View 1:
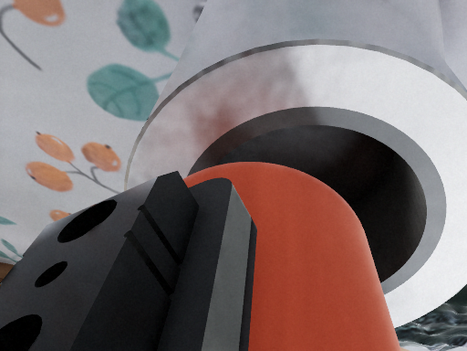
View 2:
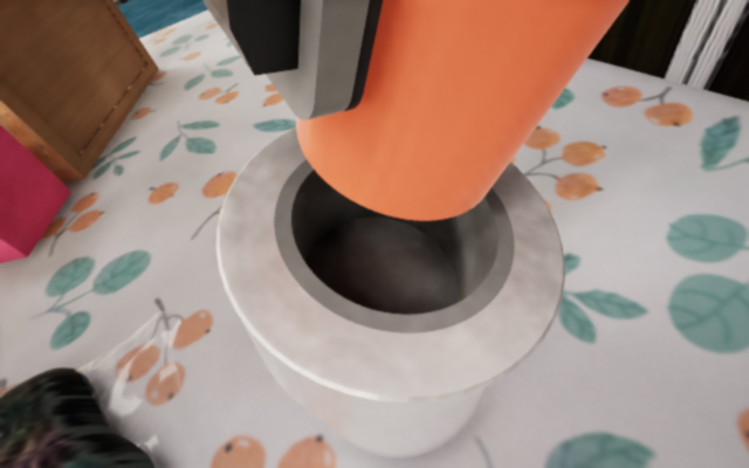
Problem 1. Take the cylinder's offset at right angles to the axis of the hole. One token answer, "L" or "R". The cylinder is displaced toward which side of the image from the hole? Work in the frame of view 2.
L
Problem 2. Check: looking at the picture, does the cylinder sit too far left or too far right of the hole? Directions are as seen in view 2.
Too far left
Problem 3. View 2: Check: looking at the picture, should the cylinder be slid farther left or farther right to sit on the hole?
Farther right
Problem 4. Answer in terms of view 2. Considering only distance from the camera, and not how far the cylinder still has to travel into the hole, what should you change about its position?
Move it closer to the camera
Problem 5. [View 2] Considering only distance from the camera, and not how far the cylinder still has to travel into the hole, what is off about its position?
It is too far from the camera
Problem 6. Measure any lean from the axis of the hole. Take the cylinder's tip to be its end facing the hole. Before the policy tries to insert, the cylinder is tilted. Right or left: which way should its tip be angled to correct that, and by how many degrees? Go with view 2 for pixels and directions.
Right, 7 degrees
